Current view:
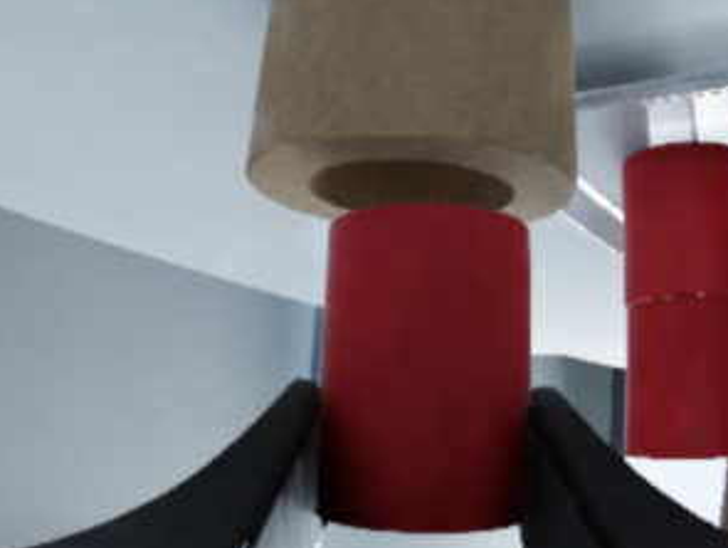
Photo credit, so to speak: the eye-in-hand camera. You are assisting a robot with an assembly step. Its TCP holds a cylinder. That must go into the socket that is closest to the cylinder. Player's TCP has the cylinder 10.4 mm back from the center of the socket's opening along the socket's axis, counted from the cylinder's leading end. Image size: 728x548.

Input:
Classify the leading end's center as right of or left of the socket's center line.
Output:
Right

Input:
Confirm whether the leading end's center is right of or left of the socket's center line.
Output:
Right

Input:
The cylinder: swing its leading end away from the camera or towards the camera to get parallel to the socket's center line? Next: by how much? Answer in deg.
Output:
1.4° towards

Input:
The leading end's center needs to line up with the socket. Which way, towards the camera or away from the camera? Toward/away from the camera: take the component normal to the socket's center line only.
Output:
Away

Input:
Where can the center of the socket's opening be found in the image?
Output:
(411,193)

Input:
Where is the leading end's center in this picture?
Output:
(429,231)

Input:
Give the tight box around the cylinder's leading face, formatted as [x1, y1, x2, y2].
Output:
[328, 202, 529, 253]

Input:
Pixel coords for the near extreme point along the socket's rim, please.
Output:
(411,160)

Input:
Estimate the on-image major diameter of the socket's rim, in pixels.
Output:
207

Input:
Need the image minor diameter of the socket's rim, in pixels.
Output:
59

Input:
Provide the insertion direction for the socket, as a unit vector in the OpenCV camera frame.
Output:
[0.06, -0.95, 0.31]

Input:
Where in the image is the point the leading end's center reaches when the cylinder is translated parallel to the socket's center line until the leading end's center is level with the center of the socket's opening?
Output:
(431,174)

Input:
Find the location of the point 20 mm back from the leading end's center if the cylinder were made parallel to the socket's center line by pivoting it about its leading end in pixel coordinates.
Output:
(422,346)
